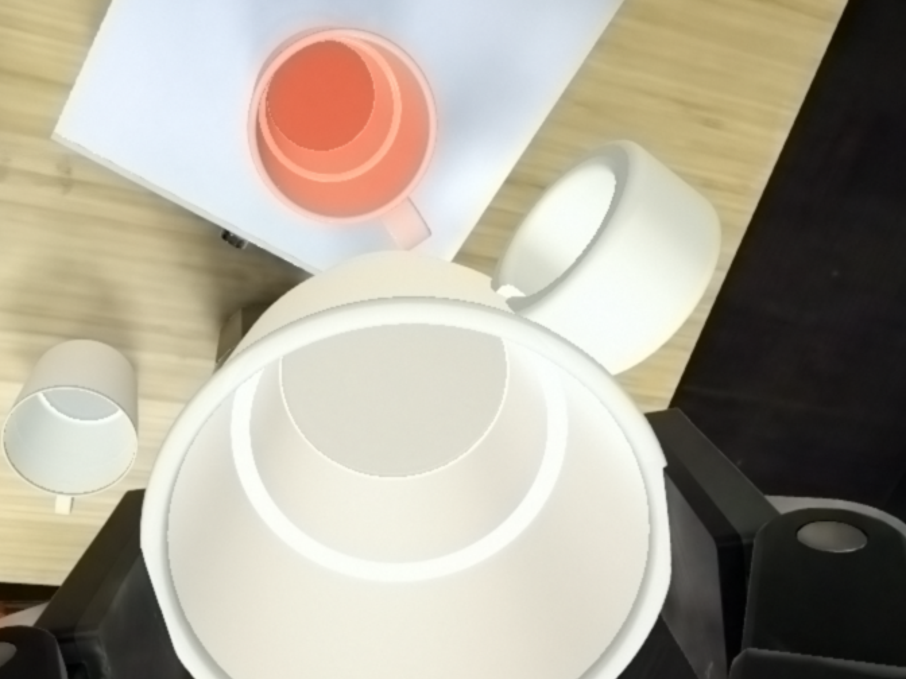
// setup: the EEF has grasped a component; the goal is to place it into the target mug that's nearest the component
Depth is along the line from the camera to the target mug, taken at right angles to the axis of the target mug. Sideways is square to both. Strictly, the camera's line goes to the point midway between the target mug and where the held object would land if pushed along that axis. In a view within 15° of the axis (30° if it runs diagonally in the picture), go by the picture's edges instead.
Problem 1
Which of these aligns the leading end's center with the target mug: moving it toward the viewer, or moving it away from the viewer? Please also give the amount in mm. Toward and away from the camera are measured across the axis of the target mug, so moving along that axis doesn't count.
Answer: toward, 8 mm
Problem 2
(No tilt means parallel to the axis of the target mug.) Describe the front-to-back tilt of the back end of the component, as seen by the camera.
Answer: Leaning toward the camera
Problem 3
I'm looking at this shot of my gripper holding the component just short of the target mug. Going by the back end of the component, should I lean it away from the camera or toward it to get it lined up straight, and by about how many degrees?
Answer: Away from the camera, 12°
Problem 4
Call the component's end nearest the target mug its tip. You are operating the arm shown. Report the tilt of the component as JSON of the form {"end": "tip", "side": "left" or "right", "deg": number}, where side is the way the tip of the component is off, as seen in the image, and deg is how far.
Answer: {"end": "tip", "side": "right", "deg": 5}
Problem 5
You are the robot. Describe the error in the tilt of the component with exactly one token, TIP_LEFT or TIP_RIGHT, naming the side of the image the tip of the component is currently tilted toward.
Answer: TIP_RIGHT
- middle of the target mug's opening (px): [344, 131]
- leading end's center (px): [393, 372]
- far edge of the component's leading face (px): [445, 471]
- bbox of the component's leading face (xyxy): [270, 249, 517, 483]
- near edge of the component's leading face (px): [336, 262]
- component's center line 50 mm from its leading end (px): [404, 496]
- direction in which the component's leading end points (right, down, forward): [-0.02, -0.36, 0.93]
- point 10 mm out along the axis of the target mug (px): [349, 138]
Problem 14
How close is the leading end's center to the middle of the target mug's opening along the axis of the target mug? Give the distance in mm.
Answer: Hard to tell from nearly end-on: about 130 to 160 mm. A side view would help.
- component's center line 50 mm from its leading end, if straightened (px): [462, 537]
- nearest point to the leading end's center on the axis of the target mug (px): [453, 299]
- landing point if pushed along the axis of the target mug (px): [312, 176]
